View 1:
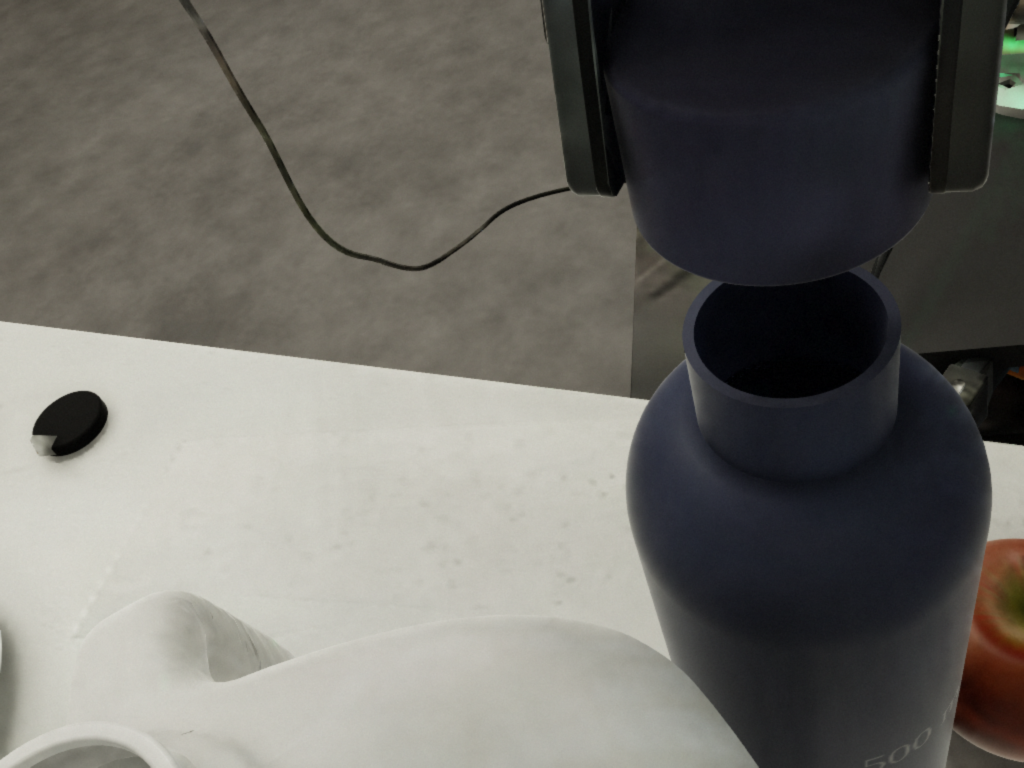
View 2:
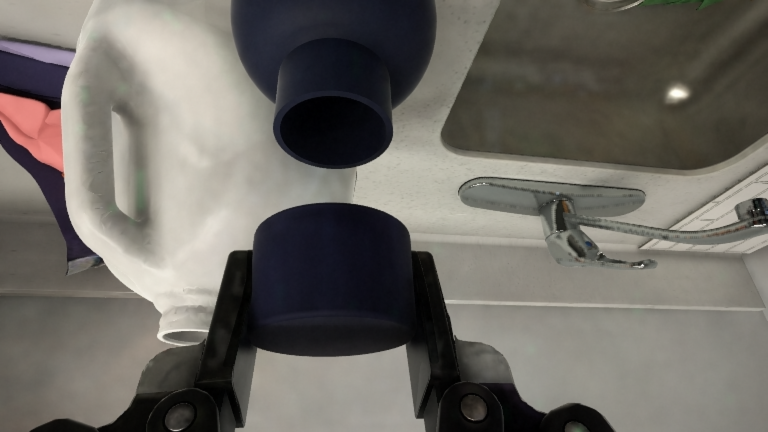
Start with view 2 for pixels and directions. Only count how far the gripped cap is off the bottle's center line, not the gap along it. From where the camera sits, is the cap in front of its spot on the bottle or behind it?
behind
